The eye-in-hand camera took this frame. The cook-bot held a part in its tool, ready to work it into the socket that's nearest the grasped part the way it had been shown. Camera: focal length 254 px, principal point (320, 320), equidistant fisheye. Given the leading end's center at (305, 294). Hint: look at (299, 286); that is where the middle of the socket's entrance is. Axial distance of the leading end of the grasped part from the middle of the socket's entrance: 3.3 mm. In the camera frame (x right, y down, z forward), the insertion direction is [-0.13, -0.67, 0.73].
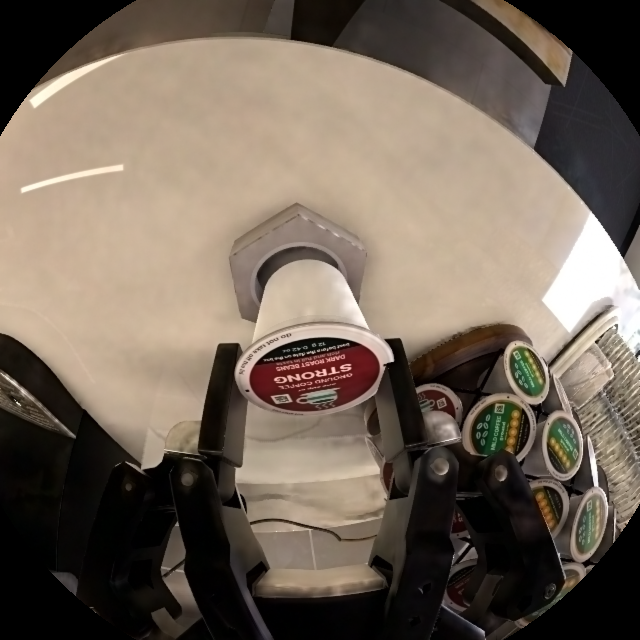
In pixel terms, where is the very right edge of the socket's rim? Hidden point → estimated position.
(343, 281)
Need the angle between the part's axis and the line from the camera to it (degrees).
38°
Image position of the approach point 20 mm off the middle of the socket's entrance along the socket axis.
(302, 317)
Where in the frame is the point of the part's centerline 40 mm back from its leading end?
(314, 370)
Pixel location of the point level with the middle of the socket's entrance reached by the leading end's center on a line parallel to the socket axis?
(305, 289)
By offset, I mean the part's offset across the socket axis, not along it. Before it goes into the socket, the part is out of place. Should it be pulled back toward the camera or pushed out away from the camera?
Pulled back
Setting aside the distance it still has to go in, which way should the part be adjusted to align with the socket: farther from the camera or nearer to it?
Nearer
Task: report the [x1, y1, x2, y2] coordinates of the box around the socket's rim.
[254, 246, 343, 320]
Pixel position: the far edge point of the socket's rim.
(303, 319)
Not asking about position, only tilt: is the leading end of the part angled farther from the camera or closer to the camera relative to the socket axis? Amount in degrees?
Closer, 1°
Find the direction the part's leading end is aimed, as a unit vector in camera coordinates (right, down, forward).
[-0.11, -0.68, 0.72]
